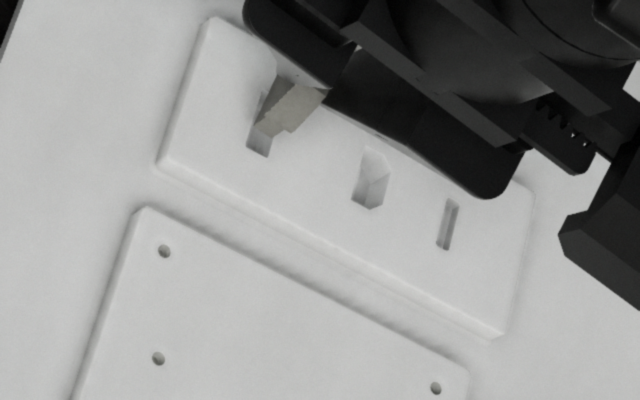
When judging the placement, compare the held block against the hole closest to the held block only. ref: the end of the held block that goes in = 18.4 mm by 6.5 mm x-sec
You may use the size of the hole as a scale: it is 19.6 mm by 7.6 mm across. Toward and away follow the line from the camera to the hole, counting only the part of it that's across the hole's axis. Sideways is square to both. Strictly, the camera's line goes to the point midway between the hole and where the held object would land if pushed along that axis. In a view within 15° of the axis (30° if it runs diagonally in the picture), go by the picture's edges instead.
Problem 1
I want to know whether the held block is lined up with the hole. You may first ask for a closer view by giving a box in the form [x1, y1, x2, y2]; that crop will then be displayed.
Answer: [210, 40, 350, 180]
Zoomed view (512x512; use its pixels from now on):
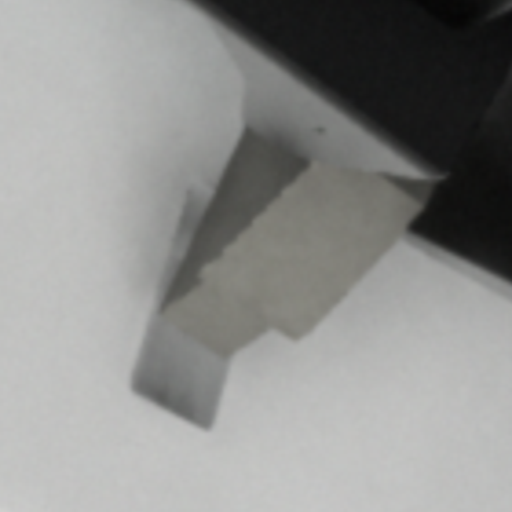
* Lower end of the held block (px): (233, 245)
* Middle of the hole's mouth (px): (202, 305)
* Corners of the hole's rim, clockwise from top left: (192, 179), (274, 224), (211, 432), (128, 388)
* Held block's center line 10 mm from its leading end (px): (298, 200)
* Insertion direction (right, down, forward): [-0.51, 0.32, 0.80]
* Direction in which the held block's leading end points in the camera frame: [-0.51, 0.31, 0.81]
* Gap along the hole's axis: 0.0044 m
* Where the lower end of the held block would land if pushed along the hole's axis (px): (205, 265)
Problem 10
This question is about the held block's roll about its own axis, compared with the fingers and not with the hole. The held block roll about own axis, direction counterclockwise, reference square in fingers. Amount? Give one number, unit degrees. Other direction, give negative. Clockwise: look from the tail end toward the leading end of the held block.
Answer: 1
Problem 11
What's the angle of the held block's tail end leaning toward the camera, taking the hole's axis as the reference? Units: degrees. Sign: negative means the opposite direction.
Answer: 1
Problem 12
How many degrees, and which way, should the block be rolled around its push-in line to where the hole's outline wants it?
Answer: 7° counterclockwise.
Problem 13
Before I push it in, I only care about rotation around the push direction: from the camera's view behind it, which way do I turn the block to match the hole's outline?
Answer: Counterclockwise
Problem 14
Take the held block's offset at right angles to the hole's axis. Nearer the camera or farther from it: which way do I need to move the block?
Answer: Nearer the camera.
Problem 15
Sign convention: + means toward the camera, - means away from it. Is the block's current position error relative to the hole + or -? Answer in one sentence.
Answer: The error is -.
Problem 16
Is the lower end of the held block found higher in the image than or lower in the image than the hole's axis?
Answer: Higher
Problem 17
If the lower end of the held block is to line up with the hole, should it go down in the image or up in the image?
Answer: Down
